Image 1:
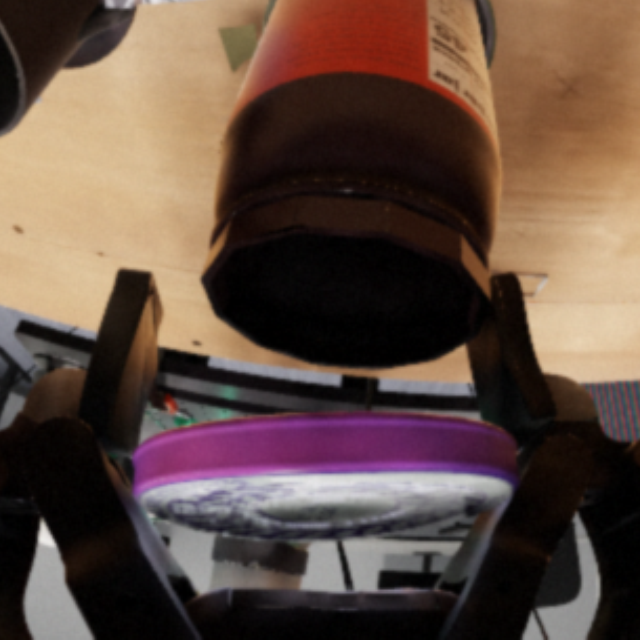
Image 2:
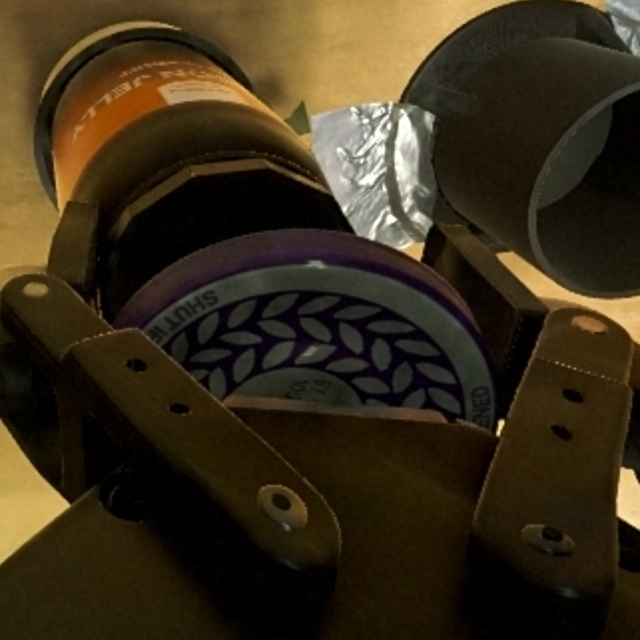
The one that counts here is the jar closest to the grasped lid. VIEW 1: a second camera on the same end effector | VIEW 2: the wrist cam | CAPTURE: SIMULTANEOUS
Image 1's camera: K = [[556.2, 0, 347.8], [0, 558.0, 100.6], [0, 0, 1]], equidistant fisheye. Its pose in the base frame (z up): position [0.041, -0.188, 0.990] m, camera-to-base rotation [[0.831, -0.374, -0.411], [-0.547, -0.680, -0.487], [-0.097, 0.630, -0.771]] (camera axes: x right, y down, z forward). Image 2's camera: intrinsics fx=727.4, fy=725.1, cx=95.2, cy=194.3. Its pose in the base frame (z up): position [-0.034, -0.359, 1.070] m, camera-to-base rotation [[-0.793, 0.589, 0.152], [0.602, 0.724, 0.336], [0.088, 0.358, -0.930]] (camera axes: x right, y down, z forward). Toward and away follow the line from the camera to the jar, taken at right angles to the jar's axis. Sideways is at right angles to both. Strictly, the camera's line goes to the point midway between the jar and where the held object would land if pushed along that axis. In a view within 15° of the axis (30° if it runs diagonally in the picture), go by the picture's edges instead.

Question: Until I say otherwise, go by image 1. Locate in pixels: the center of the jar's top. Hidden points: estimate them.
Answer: (342, 313)
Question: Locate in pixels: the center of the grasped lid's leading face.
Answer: (325, 476)
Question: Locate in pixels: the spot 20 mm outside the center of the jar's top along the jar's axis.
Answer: (331, 402)
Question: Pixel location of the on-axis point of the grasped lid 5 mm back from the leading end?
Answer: (327, 502)
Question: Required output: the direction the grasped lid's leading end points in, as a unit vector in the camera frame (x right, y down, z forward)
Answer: [-0.06, -0.60, 0.80]
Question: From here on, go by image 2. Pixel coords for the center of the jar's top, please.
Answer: (235, 297)
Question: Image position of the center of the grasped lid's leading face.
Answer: (284, 398)
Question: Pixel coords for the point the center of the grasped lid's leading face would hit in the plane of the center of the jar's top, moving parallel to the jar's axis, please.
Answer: (231, 299)
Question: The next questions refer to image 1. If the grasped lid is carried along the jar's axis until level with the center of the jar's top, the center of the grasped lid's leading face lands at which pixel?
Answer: (345, 312)
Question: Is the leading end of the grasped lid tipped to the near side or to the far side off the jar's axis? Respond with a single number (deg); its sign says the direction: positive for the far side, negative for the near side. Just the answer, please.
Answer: 3
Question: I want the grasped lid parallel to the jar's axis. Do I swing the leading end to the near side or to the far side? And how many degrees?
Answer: near side, 3°
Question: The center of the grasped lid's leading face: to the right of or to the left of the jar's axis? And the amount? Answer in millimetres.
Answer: right, 1 mm
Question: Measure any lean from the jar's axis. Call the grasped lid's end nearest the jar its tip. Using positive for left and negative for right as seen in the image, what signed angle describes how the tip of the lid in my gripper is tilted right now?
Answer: 9°
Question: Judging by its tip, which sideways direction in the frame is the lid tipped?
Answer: Left
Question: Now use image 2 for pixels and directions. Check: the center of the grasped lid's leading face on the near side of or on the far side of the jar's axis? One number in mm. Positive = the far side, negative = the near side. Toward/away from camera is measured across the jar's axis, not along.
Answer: 0
